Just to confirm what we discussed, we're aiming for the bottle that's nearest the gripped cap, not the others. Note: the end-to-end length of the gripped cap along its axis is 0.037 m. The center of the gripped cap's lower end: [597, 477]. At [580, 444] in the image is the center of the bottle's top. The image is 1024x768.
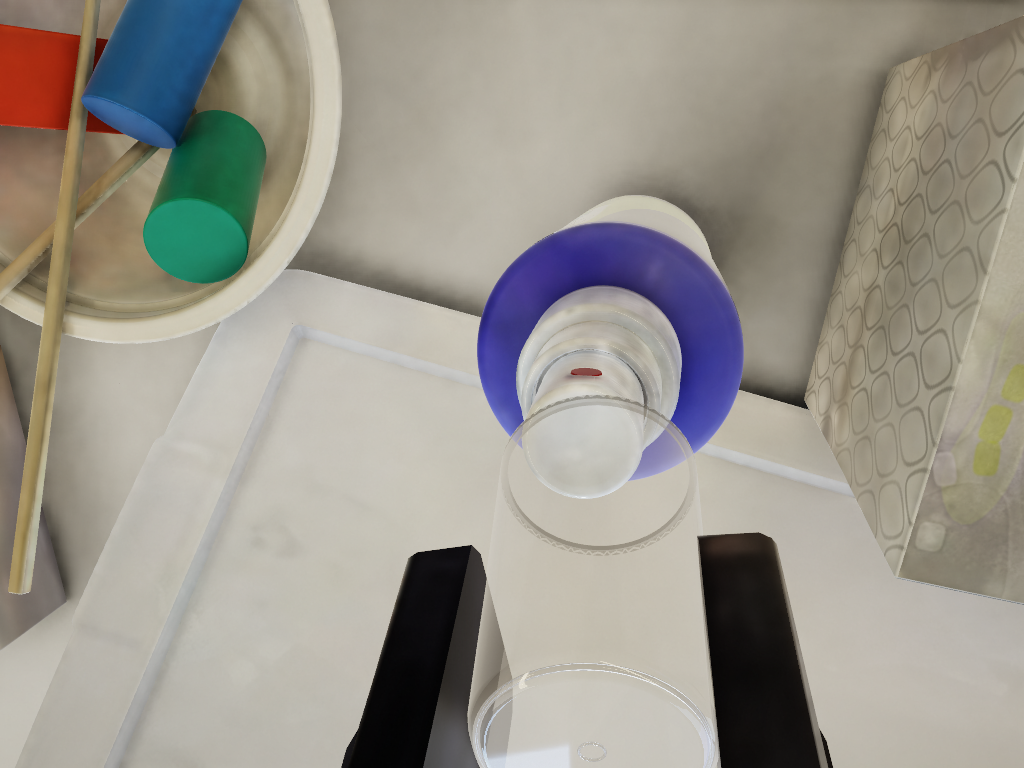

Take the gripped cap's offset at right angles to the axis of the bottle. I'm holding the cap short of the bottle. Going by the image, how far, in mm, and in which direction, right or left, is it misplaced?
3.1 mm, right
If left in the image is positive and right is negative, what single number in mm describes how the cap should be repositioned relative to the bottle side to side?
+3.1 mm
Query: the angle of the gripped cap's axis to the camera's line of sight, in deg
37 degrees
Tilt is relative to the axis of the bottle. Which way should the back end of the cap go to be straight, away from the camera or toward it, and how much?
Toward the camera, 16 degrees.
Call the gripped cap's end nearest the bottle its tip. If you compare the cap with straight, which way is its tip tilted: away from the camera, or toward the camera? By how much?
Toward the camera, 16 degrees
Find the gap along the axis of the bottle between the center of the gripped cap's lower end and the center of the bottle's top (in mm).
11.9 mm
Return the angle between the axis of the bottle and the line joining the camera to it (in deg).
19 degrees
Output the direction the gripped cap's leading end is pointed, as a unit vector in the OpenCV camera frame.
[0.10, -0.52, 0.85]
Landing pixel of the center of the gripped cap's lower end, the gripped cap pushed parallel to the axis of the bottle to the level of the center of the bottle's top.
[604, 446]
